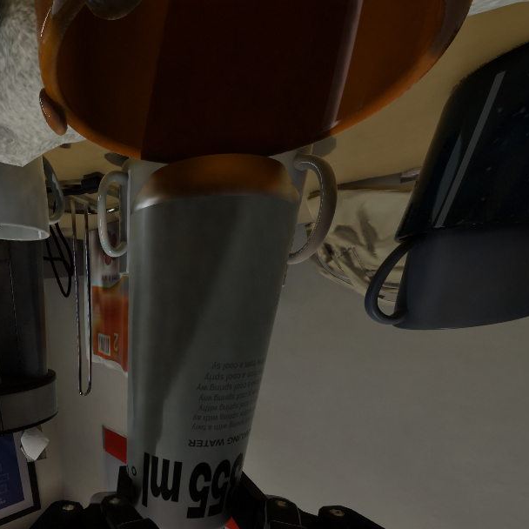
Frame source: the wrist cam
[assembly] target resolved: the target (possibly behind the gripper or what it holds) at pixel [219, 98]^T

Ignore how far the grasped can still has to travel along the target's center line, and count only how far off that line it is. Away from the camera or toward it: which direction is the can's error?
Away from the camera.

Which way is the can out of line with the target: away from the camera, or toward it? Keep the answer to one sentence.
It is out of line away from the camera.

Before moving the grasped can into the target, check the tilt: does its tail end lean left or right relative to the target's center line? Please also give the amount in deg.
right, 0.5 degrees

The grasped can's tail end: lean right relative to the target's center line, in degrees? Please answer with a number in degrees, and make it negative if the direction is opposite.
0.5

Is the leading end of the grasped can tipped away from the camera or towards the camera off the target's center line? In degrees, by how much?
towards, 0.6 degrees
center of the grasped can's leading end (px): (213,178)
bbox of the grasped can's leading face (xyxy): [145, 149, 288, 198]
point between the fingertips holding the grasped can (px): (177,480)
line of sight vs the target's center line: 67.6 degrees
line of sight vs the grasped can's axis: 75.5 degrees

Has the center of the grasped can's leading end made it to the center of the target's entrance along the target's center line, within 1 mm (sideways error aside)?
no
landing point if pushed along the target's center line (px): (216,152)
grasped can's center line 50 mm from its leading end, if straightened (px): (195,331)
